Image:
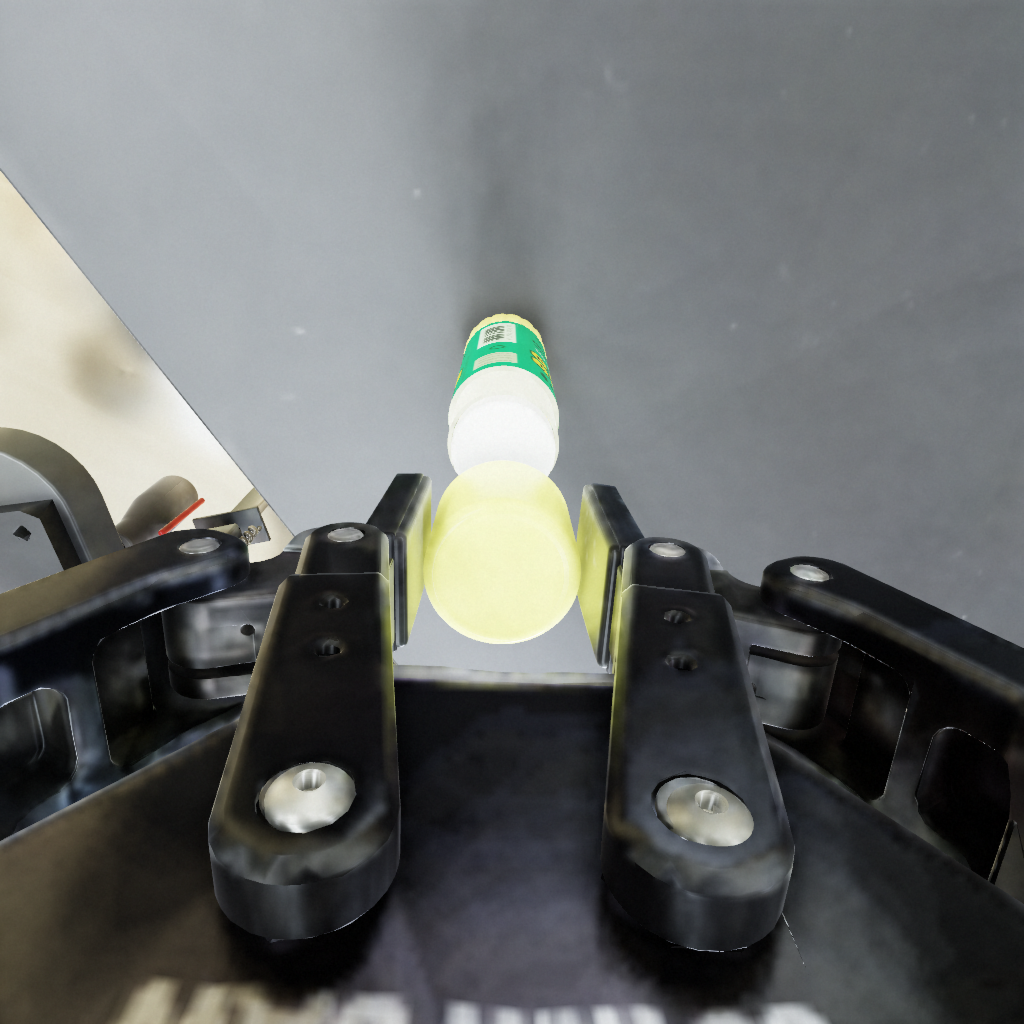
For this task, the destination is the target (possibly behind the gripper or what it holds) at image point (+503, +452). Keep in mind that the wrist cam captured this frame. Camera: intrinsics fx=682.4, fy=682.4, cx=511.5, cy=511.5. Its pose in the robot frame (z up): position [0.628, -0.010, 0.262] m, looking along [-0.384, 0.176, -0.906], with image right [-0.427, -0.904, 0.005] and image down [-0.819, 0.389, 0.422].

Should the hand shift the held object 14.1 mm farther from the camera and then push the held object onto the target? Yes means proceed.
No. That move goes the wrong way. Swing the held object's rear end 6° farther from the camera, pivoting on its leading end. Shift the held object 14.1 mm closer to the camera. Then push it straight on.
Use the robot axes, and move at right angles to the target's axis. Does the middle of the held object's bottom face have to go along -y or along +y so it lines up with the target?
-y
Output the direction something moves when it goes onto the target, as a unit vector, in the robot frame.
[0.00, 0.00, -1.00]
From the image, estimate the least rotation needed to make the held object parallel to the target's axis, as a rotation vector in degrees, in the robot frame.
[-3, -5, 0]
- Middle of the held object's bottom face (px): (502, 524)
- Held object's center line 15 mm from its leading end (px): (502, 549)
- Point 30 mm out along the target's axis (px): (502, 505)
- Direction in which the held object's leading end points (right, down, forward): [-0.01, -0.33, 0.95]
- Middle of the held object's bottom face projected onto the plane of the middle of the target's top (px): (502, 507)
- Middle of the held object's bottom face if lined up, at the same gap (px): (503, 467)
